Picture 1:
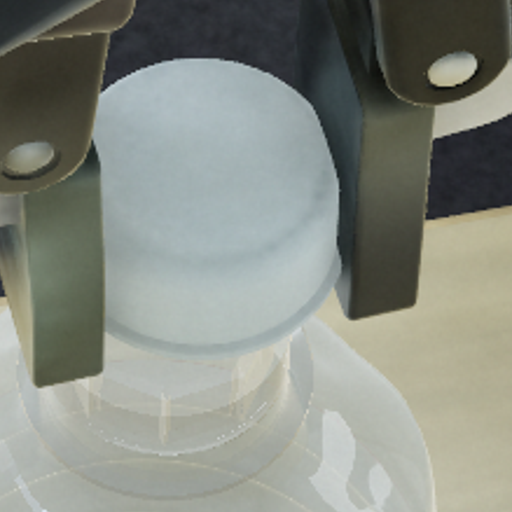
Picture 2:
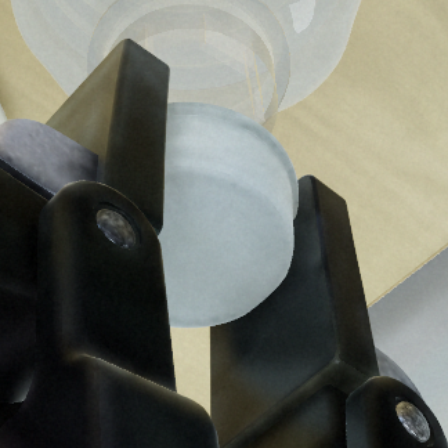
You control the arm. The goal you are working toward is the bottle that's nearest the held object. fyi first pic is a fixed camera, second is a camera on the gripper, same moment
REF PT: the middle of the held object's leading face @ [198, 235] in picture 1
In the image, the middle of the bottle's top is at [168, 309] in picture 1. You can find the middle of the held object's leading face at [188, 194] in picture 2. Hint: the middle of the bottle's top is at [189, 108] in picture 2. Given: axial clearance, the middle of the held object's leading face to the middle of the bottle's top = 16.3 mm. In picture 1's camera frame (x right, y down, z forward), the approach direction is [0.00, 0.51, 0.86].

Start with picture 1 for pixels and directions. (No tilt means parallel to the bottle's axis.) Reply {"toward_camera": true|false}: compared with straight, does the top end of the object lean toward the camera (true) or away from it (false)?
{"toward_camera": true}

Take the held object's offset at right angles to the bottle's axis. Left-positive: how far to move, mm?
2 mm

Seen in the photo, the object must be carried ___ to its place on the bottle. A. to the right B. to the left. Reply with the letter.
B

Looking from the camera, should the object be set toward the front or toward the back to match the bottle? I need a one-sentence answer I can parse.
It should be set toward the back.

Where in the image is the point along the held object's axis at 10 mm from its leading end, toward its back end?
[200, 179]

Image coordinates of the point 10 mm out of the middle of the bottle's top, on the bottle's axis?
[171, 253]

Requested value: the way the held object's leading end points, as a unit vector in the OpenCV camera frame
[0.01, 0.48, 0.88]

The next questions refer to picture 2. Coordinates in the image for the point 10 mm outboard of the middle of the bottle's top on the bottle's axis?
[190, 148]

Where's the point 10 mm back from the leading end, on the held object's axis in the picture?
[186, 242]

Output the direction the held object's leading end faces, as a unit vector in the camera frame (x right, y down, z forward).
[0.01, -0.58, 0.82]

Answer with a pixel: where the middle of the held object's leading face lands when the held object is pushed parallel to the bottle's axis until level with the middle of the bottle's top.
[187, 127]

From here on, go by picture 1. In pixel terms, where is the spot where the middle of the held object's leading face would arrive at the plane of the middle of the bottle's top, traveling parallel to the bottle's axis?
[192, 326]
